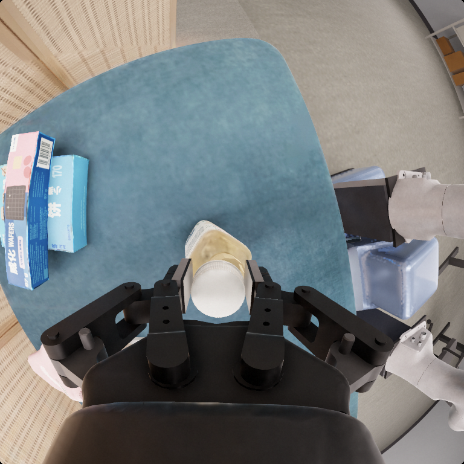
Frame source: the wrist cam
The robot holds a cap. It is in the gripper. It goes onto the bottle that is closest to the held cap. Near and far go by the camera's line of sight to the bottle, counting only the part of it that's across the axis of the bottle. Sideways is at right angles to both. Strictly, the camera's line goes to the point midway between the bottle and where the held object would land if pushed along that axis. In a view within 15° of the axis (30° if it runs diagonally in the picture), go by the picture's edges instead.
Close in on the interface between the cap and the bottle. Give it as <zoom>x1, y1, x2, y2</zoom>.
<zoom>150, 220, 260, 330</zoom>
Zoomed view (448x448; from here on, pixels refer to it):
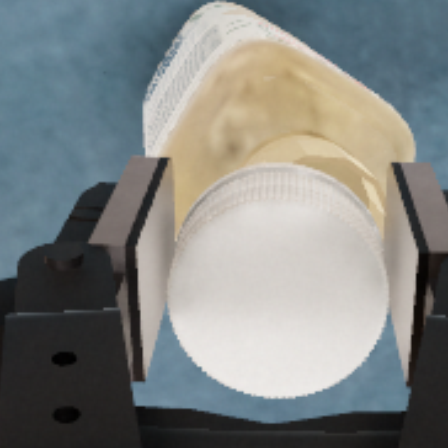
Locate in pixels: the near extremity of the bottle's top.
(282, 163)
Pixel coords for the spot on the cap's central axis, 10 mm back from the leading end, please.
(278, 283)
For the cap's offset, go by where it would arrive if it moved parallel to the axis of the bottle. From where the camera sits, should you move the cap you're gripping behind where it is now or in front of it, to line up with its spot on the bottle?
Behind
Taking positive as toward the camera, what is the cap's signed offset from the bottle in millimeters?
+7.0 mm
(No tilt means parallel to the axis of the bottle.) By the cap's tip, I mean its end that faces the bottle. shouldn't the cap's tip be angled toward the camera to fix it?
yes
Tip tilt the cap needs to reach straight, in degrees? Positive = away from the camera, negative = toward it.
-4°
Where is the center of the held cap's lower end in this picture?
(278, 263)
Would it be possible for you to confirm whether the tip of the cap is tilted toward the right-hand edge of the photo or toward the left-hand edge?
It is tilted toward the right-hand edge.
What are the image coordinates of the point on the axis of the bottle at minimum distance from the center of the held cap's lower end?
(343, 269)
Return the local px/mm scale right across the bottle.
4.8
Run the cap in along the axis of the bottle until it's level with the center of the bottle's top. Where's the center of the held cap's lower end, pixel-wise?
(261, 223)
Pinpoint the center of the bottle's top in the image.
(317, 229)
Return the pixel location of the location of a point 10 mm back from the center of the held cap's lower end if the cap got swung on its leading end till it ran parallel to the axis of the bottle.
(287, 283)
